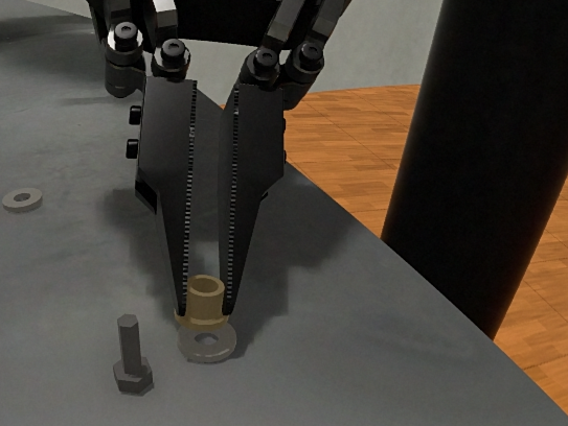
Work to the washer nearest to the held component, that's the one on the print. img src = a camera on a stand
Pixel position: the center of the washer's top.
[206, 335]
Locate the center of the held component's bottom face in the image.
[201, 315]
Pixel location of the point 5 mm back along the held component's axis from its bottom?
[203, 298]
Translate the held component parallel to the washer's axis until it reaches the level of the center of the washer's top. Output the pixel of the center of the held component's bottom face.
[200, 335]
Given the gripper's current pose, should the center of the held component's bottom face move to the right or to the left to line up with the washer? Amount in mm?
1.5 mm right
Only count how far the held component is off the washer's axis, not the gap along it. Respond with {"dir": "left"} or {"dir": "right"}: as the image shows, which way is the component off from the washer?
{"dir": "left"}
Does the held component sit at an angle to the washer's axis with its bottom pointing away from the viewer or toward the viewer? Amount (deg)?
5° toward
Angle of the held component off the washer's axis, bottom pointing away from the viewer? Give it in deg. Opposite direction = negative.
-5
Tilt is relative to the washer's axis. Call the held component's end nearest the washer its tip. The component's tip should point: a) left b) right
b
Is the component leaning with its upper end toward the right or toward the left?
Its upper end is leaning toward the right.
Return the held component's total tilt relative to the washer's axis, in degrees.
6
